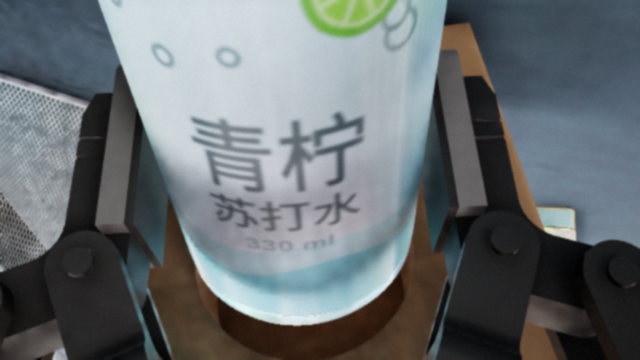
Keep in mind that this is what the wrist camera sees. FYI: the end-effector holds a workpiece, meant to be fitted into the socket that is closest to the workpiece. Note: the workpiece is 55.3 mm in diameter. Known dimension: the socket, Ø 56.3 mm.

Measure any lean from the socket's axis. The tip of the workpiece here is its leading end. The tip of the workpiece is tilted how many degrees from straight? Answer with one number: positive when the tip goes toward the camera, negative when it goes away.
+8°

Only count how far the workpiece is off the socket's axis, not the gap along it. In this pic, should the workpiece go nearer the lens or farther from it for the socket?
Nearer

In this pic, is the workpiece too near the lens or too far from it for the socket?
Too far

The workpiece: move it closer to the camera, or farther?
Closer

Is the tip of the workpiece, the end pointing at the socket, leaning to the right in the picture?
No

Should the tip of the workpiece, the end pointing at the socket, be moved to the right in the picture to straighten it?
Yes

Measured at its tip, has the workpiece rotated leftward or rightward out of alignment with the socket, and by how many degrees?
Leftward, 2°
